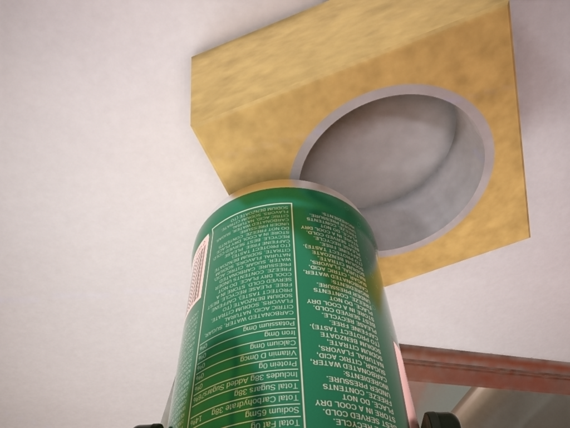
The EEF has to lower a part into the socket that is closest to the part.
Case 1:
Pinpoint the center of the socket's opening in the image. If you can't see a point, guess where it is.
(392, 181)

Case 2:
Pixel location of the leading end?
(284, 245)

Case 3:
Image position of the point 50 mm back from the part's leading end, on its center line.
(290, 392)

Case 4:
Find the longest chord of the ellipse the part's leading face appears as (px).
170 px

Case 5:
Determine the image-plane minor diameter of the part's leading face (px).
122 px

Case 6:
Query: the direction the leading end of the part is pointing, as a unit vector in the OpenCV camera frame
[-0.03, -0.65, 0.76]

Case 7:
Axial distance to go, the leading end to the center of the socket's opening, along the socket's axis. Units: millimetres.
3.2 mm

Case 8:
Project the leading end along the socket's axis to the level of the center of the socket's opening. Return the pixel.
(283, 238)

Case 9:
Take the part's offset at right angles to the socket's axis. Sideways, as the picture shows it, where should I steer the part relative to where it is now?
Further right

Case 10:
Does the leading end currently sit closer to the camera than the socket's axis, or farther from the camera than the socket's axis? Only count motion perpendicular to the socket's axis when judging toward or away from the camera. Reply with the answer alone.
Farther

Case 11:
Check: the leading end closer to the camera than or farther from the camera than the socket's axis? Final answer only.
Farther

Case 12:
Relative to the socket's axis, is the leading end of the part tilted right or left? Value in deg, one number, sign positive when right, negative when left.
+6
